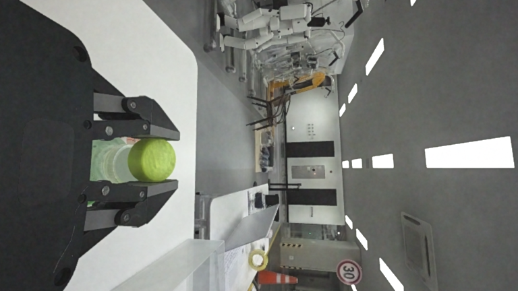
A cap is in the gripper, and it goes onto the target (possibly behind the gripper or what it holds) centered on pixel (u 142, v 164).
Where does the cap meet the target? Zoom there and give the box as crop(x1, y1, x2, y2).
crop(90, 120, 190, 220)
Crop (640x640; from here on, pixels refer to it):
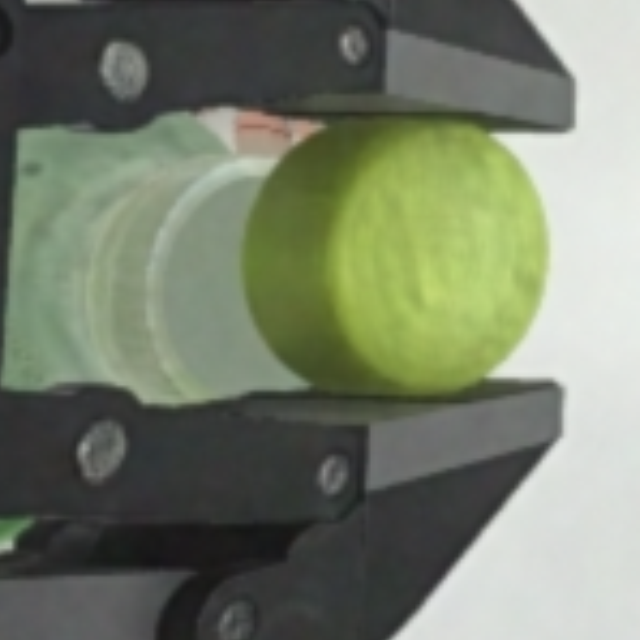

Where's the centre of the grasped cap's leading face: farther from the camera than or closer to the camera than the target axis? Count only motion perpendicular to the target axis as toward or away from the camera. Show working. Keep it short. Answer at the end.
Leading end at [374, 255], target at [338, 287]
Gap along the axis ≈ 6.5 mm
Pushed straight on, it lands at [324, 256]
Its miss has a component of 14.1 px closer to the camera
Scale that way ≈ 6.87 px/mm
Offset = 14.1 / 6.87 = 2.1 mm
Answer: Closer

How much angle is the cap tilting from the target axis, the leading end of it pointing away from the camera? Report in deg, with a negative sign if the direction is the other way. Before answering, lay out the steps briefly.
If it were straight, the cap would be seen about 49° from end-on
It's seen about 39° from end-on
Its back end leans 49 - 39 = 10° closer to the camera, so its leading end points farther from the camera
Answer: 10

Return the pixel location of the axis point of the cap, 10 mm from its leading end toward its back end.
[441, 255]

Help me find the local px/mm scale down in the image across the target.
8.9

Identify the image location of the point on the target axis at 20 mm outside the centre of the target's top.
[494, 284]

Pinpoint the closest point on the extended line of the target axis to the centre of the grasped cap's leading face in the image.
[387, 286]

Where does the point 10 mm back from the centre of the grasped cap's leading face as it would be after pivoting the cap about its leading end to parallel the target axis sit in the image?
[453, 253]
